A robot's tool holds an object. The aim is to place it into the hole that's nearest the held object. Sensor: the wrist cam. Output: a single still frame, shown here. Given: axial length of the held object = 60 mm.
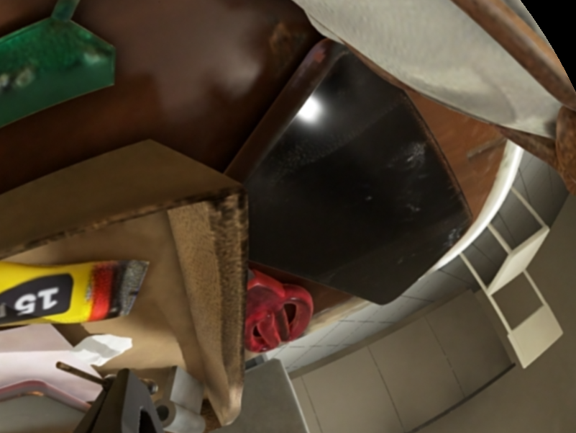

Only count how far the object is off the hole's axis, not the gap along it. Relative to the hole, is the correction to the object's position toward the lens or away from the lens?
Away from the lens
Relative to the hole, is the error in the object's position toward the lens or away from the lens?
Toward the lens
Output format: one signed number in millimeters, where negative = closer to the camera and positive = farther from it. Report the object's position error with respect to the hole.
-2.7
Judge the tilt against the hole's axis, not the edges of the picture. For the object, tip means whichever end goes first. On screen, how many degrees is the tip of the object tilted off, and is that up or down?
8°, up
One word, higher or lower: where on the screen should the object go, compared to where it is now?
lower
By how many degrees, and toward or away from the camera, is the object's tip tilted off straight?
7 degrees, away from the camera.
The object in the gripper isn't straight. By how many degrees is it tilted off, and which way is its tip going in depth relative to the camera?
7°, tip away from the camera
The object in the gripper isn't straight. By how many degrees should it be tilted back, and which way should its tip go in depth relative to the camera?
7°, tip toward the camera
